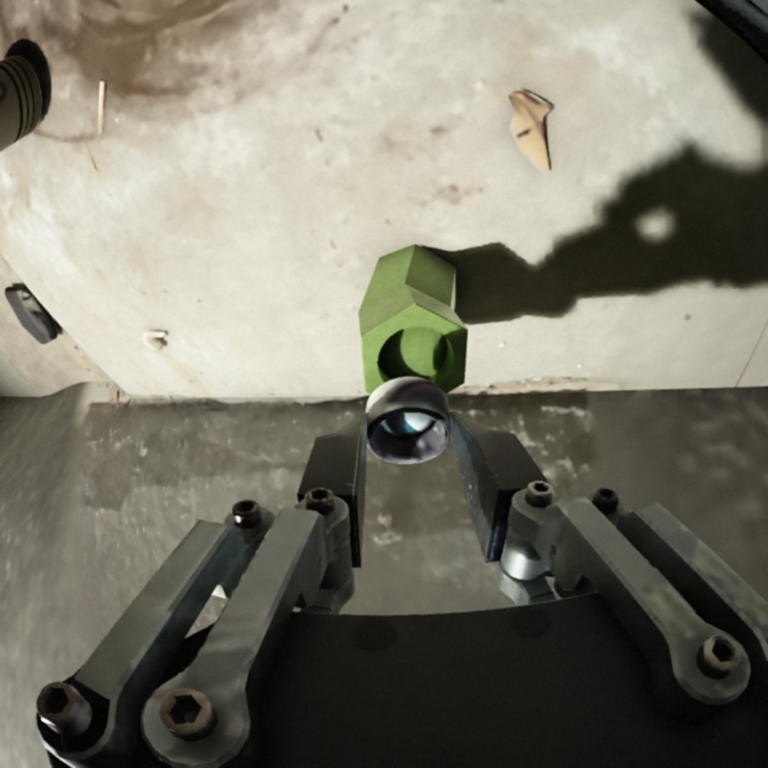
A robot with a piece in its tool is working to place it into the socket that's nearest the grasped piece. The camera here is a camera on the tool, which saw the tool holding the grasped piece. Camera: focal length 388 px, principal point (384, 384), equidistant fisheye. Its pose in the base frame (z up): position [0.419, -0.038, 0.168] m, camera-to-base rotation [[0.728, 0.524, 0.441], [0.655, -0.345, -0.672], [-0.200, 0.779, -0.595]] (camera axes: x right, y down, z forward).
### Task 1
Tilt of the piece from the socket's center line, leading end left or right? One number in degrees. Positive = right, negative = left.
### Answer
8

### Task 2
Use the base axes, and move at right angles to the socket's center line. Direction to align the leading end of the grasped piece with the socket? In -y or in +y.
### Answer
+y

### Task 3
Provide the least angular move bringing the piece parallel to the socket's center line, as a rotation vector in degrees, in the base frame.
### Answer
[-12, -4, 2]

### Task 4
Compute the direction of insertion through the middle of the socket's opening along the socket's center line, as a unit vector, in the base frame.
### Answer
[0.05, -0.47, -0.88]

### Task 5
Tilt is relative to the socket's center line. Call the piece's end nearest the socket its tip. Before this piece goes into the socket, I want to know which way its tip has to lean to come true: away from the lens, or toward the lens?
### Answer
Away from the lens

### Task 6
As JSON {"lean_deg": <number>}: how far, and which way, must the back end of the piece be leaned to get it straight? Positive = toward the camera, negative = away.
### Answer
{"lean_deg": 10}

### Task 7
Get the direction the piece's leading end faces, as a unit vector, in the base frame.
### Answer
[-0.03, -0.28, -0.96]

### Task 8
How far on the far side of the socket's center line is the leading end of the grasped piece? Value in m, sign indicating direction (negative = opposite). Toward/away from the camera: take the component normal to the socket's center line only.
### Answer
0.0069

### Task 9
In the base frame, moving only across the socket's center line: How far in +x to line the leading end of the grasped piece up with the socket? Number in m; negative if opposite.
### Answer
-0.0018

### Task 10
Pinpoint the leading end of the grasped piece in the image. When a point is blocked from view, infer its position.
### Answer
(407, 406)

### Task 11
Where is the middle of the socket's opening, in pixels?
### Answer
(415, 361)

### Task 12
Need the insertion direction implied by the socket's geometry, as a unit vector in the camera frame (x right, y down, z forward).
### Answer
[-0.10, -0.50, 0.86]

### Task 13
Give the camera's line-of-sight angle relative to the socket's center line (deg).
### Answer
29 deg

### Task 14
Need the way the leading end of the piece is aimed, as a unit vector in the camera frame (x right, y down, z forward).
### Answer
[-0.01, -0.67, 0.74]

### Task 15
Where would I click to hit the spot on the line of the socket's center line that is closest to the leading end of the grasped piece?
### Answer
(424, 383)

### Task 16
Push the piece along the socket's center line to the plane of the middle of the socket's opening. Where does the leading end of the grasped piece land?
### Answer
(400, 382)

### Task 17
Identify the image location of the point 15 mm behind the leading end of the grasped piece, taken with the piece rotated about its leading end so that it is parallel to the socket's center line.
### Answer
(413, 430)
